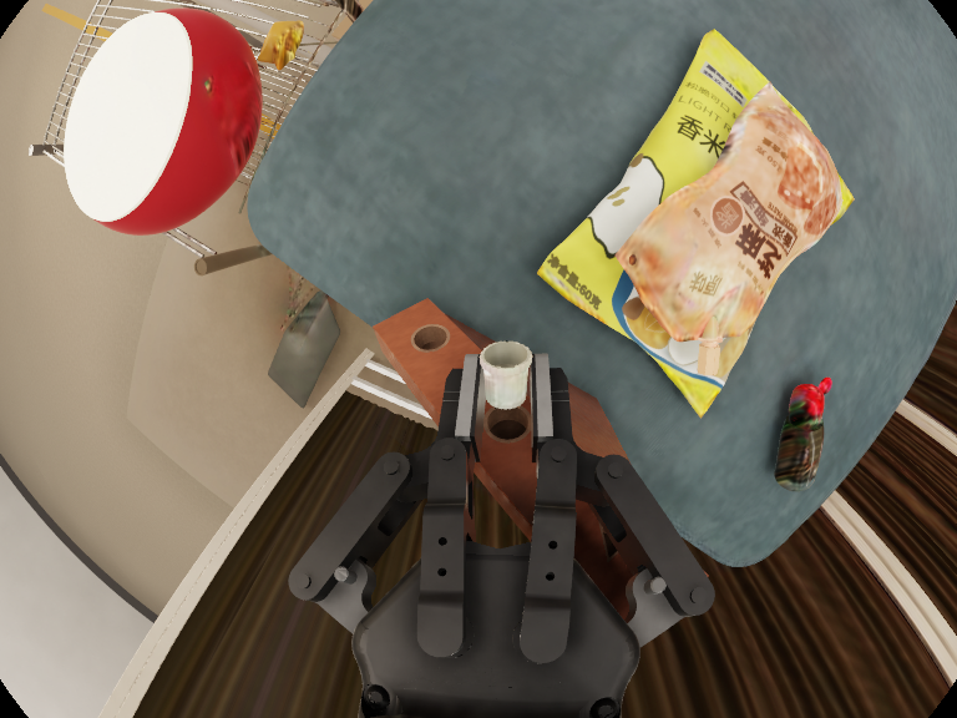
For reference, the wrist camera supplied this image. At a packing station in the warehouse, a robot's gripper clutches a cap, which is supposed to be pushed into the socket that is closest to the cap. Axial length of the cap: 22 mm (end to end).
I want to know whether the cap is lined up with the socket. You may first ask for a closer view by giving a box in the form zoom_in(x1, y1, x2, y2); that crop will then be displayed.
zoom_in(450, 320, 590, 460)
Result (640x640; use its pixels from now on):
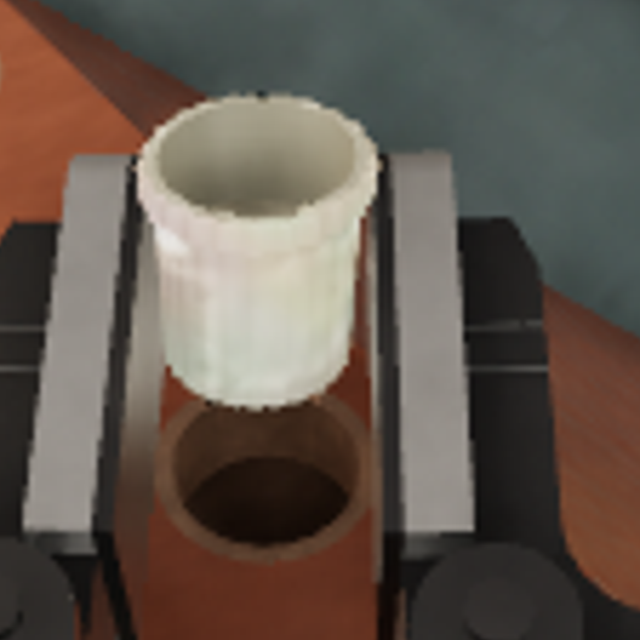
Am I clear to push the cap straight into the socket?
No. Swing the cap's tail end 13 degrees toward the viewer, pivoting on its leading end. Then guide it straight in.
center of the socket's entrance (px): (265, 466)
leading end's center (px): (257, 358)
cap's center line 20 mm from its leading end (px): (249, 174)
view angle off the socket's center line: 33 degrees
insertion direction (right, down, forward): [0.09, 0.66, 0.74]
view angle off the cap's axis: 49 degrees
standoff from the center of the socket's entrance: 17.5 mm
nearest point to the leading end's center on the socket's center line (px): (258, 360)
